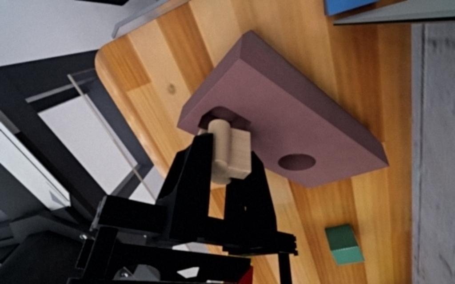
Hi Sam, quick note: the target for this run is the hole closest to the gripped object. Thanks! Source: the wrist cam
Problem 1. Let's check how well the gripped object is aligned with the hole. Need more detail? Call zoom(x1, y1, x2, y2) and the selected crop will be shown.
zoom(180, 100, 280, 200)
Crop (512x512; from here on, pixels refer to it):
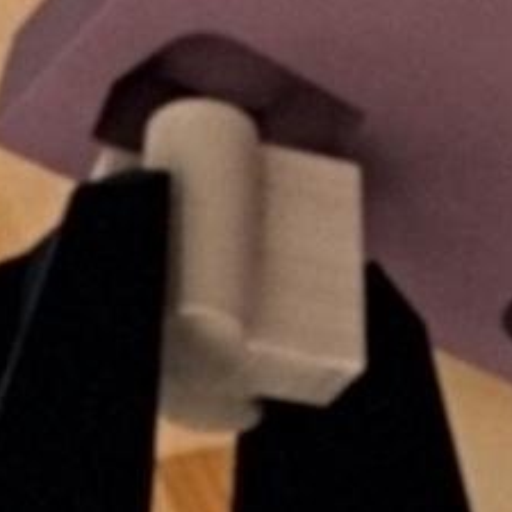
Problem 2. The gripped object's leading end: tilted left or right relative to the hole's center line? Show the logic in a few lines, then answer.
Leading end at (215, 181)
20 mm back along its center line: (206, 331)
If it were straight, that would be at (192, 330)
The difference has a component of 13.7 px right
At about 9.15 px/mm, that's 13.7 / 9.15 = 1.5 mm
Its tail end leans asin(1.5 / 20) = 4° that way, so its leading end points left
So: Left
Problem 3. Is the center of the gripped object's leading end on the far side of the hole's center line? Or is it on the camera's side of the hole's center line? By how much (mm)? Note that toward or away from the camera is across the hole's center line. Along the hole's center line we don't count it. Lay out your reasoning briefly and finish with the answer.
Leading end at (215, 181), hole at (222, 125)
Gap along the axis ≈ 9.7 mm
Pushed straight in, it lands at (225, 118)
Its miss has a component of 7.8 px towards the camera
Scale that way ≈ 4.89 px/mm
Offset = 7.8 / 4.89 = 1.6 mm
So: 1.6 mm to the camera's side
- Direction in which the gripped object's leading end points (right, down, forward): [0.04, -0.84, 0.54]
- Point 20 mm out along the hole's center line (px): (201, 261)
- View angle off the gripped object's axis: 55 degrees
